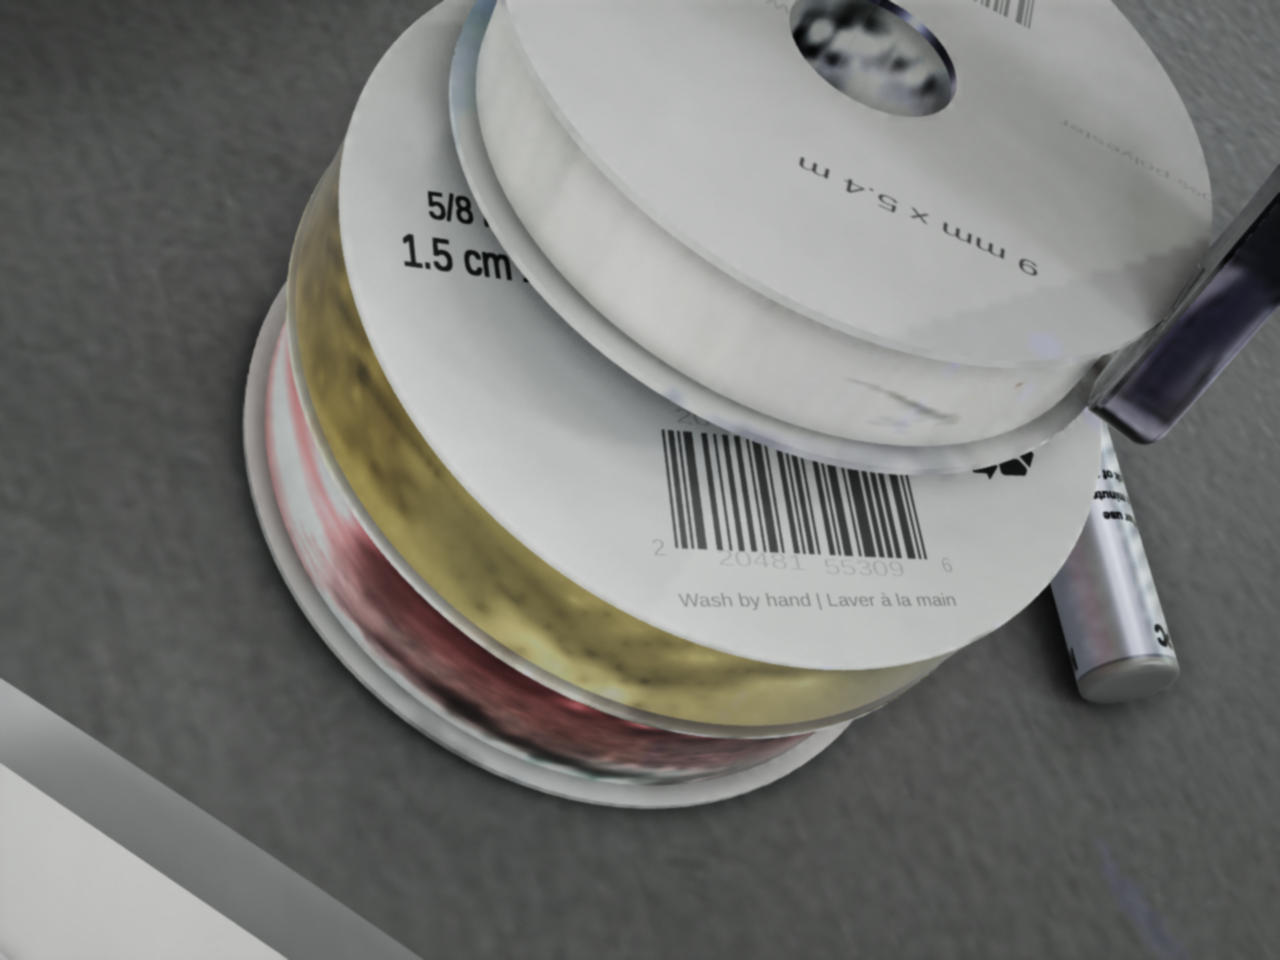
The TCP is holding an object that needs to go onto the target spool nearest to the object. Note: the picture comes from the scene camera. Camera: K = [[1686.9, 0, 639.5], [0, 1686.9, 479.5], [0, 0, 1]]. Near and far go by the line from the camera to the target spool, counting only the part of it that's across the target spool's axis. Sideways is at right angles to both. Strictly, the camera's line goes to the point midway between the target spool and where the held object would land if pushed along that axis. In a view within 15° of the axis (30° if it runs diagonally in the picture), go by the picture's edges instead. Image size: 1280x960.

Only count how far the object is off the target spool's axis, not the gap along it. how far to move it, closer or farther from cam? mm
closer, 4.2 mm

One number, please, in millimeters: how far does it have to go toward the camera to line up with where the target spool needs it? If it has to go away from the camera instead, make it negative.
+4.2 mm

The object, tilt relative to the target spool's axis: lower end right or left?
Right

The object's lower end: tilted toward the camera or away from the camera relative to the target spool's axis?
Toward

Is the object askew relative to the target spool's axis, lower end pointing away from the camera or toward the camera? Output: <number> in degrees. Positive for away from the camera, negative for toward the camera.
-3
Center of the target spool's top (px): (753, 276)
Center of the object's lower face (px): (799, 177)
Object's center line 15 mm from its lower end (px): (858, 79)
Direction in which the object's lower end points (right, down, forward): [-0.35, 0.57, 0.75]
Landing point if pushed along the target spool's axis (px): (749, 242)
